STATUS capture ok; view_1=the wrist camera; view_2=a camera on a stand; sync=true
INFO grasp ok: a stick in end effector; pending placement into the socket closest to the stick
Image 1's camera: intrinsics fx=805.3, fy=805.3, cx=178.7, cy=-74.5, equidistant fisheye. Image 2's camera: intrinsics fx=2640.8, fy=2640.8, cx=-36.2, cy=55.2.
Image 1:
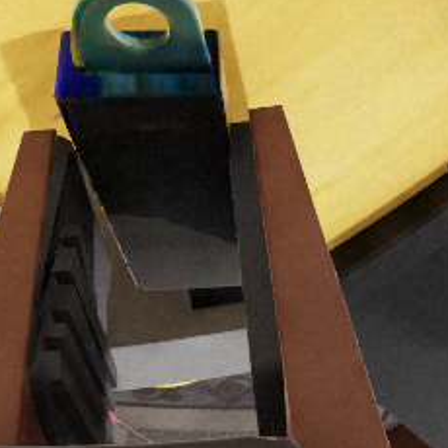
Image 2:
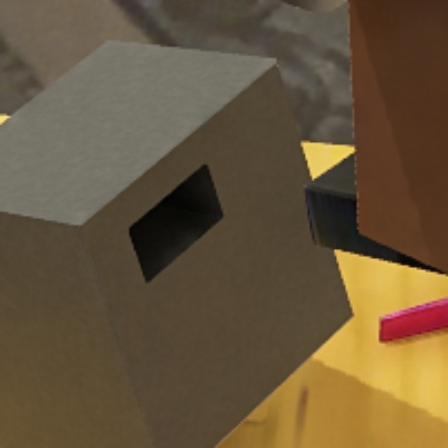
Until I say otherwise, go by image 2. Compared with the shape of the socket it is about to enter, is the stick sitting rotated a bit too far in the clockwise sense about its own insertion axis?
Yes
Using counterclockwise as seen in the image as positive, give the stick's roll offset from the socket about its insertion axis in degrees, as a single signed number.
-7
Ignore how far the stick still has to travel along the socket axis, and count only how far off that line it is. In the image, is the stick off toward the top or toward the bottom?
Top
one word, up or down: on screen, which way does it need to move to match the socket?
down
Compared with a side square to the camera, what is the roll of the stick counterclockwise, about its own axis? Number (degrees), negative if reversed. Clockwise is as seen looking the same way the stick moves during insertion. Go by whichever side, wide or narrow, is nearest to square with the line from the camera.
+33
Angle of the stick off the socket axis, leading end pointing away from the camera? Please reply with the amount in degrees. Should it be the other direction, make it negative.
-2
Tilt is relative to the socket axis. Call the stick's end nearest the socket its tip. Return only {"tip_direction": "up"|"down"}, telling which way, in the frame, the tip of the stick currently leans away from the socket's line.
{"tip_direction": "up"}
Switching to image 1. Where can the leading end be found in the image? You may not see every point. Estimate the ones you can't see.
(192, 264)
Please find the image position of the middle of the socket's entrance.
(230, 281)
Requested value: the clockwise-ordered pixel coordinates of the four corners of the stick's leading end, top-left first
(138, 242), (246, 236), (249, 286), (137, 292)
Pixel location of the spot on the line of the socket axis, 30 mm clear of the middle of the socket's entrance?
(219, 221)
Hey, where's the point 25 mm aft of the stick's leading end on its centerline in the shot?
(174, 190)
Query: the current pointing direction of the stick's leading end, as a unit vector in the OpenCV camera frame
[0.11, 0.75, 0.65]
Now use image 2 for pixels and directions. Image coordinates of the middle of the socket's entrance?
(176, 222)
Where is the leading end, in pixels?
(345, 187)
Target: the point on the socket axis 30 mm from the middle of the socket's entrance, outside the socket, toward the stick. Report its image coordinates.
(334, 250)
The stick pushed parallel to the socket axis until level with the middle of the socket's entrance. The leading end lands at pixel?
(185, 162)
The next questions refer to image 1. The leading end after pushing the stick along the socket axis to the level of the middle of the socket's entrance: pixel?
(208, 318)
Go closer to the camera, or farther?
Farther.
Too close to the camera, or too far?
Too close.
